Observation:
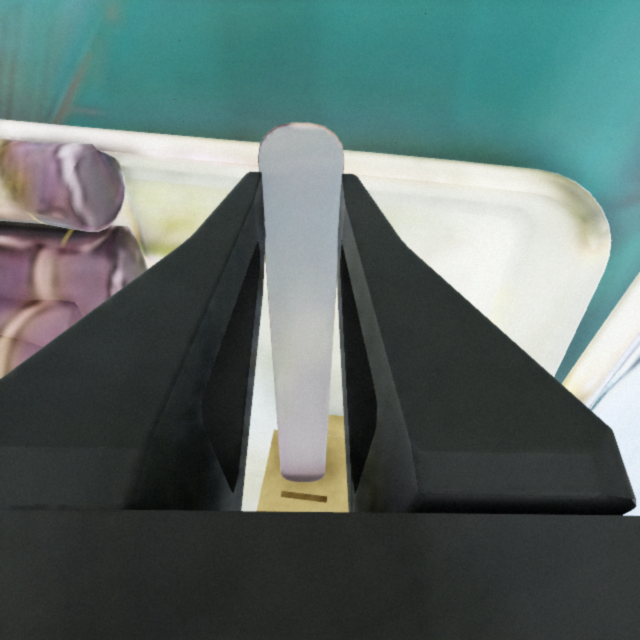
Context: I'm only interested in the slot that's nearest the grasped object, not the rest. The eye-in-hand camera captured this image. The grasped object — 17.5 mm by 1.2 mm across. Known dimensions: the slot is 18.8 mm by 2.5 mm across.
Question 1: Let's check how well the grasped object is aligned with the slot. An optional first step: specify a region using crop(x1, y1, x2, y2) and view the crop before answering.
crop(240, 380, 390, 530)
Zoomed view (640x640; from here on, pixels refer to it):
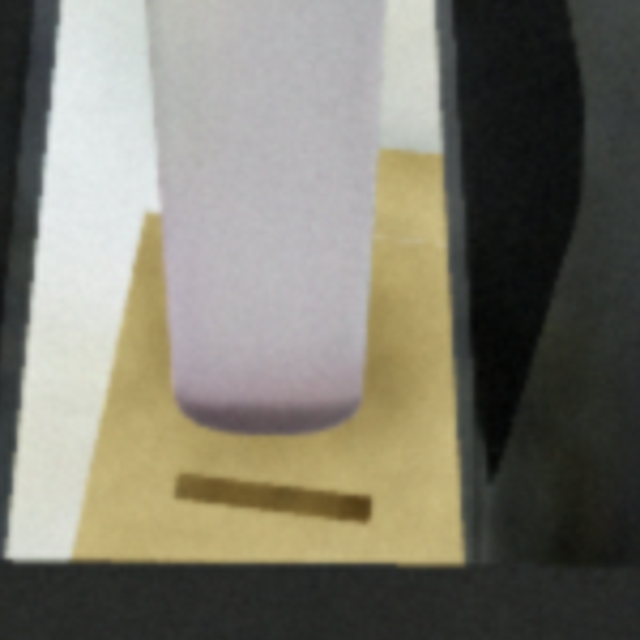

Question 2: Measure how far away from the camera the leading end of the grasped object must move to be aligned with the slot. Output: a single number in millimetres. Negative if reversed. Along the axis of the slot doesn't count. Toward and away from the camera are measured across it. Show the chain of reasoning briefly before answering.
Leading end at (268, 430), slot at (272, 497)
Gap along the axis ≈ 1.9 mm
Pushed straight in, it lands at (270, 437)
Its miss has a component of 58.7 px farther from the camera
Scale that way ≈ 10.46 px/mm
Offset = 58.7 / 10.46 = 5.6 mm
So: -5.6

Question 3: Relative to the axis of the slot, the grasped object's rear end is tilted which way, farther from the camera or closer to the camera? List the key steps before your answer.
Leading end at (268, 430)
50 mm back along its center line: (267, 135)
If it were straight, that would be at (210, 210)
The difference has a component of 59.3 px farther from the camera
At about 11.83 px/mm, that's 59.3 / 11.83 = 5.0 mm
Its rear end leans asin(5.0 / 50) = 6° that way, so its leading end points closer to the camera
So: Farther

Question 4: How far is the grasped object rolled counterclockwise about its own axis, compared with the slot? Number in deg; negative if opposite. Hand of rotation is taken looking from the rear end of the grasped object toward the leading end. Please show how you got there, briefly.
Across its leading end, its midline runs from (206, 429) to (330, 431)
Matched to the slot, that would run from (207, 421) to (329, 439)
So it's rolled about 8° counterclockwise
So: 8

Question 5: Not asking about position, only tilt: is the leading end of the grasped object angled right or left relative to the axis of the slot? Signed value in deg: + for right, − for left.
-7

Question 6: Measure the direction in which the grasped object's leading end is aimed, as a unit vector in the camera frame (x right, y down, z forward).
[-0.02, 0.69, 0.72]

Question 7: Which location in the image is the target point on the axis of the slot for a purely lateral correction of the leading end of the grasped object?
(270, 491)

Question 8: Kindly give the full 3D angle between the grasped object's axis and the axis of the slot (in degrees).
9
